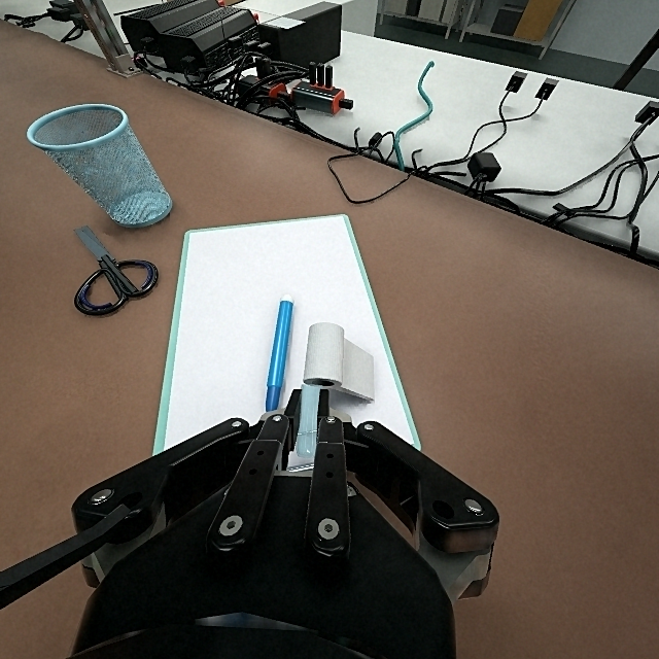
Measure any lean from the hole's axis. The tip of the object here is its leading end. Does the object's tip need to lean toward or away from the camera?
It needs to lean away from the camera.

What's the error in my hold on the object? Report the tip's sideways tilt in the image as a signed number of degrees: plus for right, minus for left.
-2°

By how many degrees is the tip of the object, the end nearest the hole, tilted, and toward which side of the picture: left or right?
2° to the left

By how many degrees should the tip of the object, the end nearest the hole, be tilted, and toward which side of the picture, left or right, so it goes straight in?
2° to the right

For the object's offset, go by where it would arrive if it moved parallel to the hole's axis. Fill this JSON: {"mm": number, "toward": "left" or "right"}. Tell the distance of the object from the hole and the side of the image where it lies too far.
{"mm": 7, "toward": "left"}

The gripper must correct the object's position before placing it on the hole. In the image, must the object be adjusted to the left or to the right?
To the right
